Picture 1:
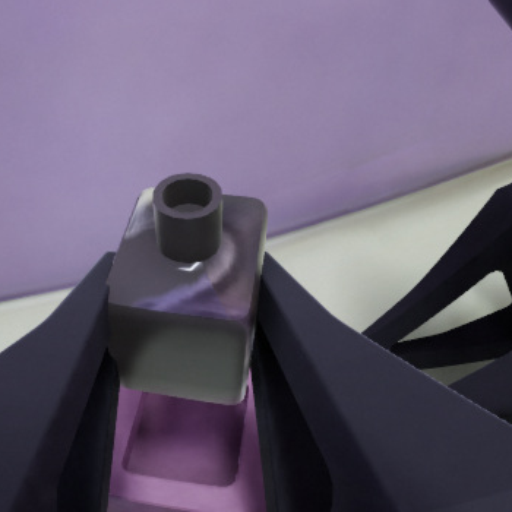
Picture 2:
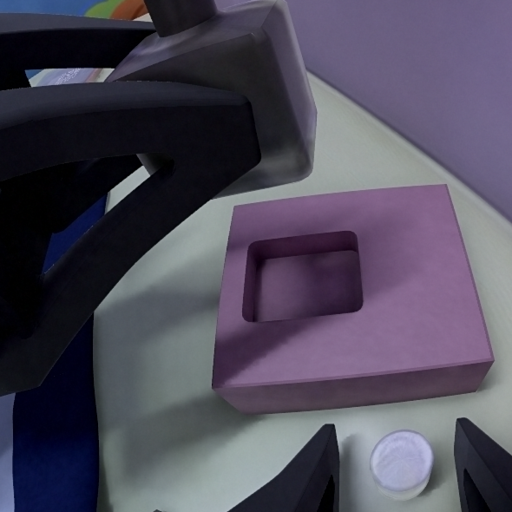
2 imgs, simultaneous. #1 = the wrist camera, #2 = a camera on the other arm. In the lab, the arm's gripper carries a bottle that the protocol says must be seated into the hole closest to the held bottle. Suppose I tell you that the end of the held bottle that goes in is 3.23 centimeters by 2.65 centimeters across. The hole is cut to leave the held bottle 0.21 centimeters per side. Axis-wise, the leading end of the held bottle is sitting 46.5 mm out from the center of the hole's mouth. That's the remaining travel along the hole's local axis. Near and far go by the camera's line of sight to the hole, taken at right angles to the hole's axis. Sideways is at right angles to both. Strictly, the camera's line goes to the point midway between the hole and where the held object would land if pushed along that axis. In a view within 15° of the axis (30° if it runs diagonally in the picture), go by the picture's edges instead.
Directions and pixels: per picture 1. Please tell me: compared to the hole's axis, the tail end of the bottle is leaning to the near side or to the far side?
near side
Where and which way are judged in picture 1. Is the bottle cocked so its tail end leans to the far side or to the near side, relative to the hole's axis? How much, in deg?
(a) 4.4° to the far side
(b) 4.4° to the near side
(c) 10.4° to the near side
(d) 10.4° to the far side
b
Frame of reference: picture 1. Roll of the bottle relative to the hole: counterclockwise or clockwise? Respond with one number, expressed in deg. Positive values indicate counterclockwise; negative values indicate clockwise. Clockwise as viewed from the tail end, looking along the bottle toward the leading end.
-1.3
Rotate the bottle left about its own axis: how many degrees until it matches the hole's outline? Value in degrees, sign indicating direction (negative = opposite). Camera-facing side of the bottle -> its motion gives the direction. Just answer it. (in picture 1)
-1.3
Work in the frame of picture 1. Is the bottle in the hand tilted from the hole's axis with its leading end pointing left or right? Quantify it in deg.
right, 0.1°
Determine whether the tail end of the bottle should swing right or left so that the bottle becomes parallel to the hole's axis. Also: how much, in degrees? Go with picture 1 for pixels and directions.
right, 0.1°
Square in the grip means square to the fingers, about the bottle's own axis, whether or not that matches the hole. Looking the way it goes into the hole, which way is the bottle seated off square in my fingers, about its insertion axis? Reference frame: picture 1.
Clockwise
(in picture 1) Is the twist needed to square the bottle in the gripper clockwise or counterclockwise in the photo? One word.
counterclockwise
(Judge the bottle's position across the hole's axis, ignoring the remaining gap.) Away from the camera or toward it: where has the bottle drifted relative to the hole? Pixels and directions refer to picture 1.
Toward it
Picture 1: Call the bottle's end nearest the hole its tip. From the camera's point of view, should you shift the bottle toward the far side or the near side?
The far side
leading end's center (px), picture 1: [192, 338]
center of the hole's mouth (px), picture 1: [188, 425]
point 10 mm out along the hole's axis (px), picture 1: [189, 407]
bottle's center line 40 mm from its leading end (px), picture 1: [196, 204]
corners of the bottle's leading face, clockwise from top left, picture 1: [150, 275], [260, 290], [242, 410], [113, 388]
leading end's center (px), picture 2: [245, 156]
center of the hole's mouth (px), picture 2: [300, 273]
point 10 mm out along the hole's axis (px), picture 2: [294, 253]
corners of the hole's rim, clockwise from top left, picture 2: [248, 241], [357, 229], [364, 311], [240, 324]
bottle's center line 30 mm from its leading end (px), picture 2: [197, 34]
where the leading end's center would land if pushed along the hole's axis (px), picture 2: [287, 276]
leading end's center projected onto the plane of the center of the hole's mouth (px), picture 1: [188, 437]
